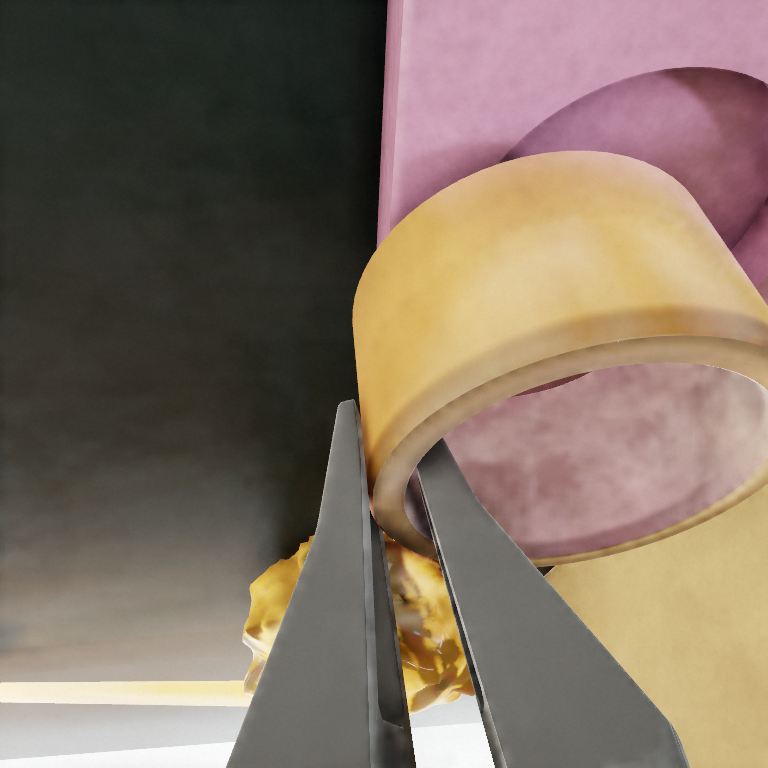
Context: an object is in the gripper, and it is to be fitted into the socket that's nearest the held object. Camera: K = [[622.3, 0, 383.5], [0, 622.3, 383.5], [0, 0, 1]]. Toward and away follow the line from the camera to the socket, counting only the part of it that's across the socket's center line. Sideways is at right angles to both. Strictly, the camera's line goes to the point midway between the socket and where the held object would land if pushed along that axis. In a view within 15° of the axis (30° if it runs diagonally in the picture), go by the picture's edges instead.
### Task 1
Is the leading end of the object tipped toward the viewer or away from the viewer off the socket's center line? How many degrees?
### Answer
Toward, 3.1 degrees
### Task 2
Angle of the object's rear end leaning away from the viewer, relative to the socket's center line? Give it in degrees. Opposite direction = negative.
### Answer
+3.1
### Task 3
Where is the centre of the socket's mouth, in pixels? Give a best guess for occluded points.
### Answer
[626, 248]
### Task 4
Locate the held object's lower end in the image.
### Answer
[525, 308]
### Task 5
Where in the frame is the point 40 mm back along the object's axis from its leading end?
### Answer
[573, 448]
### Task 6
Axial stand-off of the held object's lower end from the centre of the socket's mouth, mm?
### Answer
11.2 mm
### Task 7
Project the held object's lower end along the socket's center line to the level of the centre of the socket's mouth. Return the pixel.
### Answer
[515, 279]
